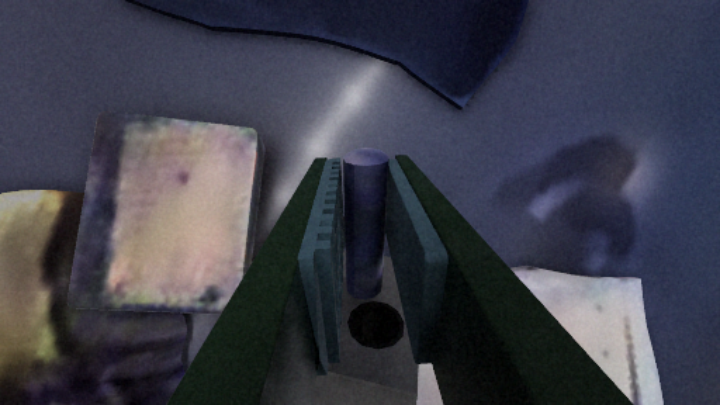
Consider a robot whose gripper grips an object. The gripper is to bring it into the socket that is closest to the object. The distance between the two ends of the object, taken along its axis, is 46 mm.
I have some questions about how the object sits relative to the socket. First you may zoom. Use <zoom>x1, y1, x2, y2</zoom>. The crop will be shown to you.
<zoom>190, 105, 490, 405</zoom>
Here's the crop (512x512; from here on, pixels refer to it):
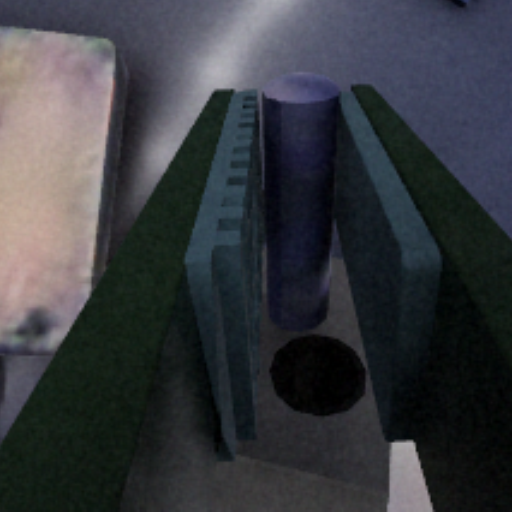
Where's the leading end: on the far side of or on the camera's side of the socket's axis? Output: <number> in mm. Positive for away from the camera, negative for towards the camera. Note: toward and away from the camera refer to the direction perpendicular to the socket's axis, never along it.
0
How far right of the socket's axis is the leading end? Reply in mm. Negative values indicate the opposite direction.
-5
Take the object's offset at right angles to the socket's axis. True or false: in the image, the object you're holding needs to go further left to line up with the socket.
False
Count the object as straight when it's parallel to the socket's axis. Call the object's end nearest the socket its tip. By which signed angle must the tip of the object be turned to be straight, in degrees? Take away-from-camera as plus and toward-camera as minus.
-5°
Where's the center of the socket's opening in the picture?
[318, 371]
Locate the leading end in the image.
[298, 311]
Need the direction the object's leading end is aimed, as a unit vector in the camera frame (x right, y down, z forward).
[0.00, 0.90, 0.43]
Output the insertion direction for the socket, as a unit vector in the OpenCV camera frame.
[-0.02, 0.94, 0.35]
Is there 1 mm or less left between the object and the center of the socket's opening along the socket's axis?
No
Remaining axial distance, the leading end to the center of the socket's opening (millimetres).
14 mm
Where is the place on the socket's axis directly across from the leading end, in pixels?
[321, 314]
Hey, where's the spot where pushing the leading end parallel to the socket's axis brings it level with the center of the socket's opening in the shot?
[296, 368]
